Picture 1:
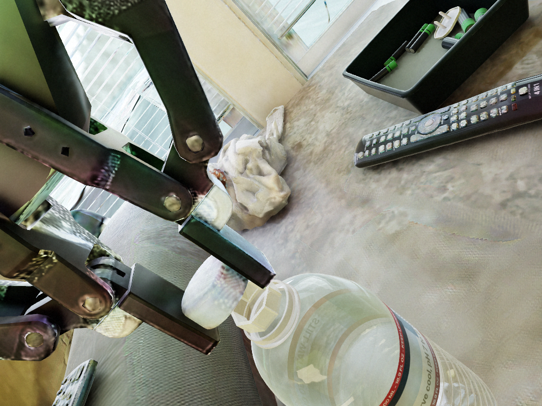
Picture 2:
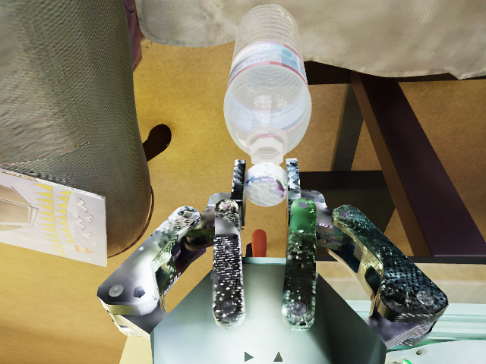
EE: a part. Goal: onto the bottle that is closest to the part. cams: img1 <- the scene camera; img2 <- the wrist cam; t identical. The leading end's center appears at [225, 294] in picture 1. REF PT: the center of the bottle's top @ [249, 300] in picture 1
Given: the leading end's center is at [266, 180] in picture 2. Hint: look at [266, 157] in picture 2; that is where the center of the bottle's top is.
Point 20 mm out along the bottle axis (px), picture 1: [211, 278]
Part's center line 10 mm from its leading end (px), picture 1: [204, 280]
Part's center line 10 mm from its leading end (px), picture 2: [266, 190]
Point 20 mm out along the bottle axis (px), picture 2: [266, 180]
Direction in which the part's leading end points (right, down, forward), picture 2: [0.07, -0.60, 0.79]
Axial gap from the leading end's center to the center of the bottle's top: 14.2 mm
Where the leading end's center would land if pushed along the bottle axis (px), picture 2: [266, 164]
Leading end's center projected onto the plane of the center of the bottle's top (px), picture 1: [253, 310]

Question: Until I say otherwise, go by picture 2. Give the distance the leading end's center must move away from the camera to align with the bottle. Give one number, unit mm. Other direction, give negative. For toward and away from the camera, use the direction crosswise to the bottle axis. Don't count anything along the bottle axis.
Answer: -6.0

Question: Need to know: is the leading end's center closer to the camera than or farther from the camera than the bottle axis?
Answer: Farther

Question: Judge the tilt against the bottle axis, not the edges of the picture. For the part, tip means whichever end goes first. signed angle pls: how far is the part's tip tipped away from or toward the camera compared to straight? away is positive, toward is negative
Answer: +10°
